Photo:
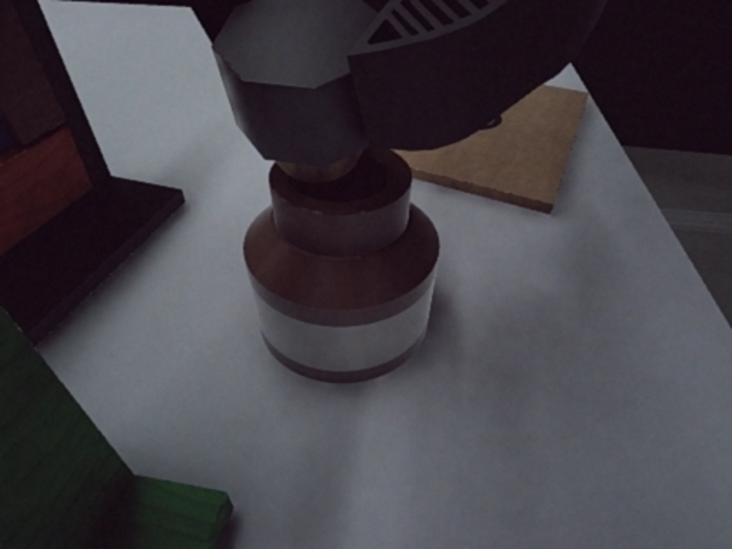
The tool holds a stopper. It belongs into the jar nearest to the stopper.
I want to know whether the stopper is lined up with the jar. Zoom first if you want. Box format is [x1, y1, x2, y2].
[120, 0, 460, 340]
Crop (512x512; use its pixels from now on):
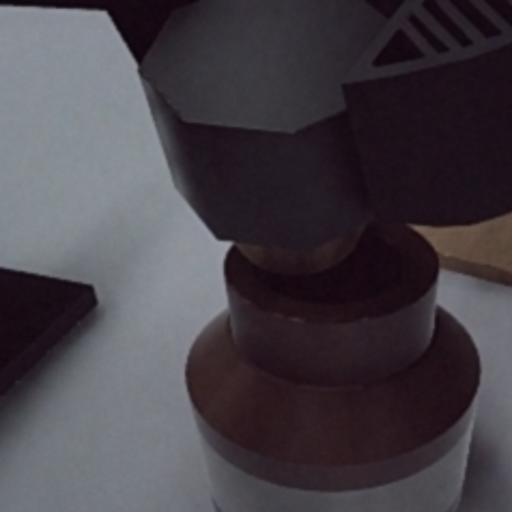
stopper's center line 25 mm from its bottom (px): (278,79)
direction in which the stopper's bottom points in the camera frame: [0.01, 0.52, 0.85]
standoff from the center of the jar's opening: 0.0041 m
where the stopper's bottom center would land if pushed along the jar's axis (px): (300,253)
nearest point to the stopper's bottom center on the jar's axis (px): (331,235)
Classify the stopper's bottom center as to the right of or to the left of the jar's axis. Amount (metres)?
left, 0.0050 m
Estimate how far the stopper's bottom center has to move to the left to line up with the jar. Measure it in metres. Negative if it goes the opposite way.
-0.0050
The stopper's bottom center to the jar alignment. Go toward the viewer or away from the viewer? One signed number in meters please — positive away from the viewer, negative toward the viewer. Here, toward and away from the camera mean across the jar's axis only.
-0.0018
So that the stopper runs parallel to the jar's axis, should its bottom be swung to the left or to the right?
left
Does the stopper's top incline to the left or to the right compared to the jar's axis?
left
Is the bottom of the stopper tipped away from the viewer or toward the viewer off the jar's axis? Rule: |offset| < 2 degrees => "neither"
away
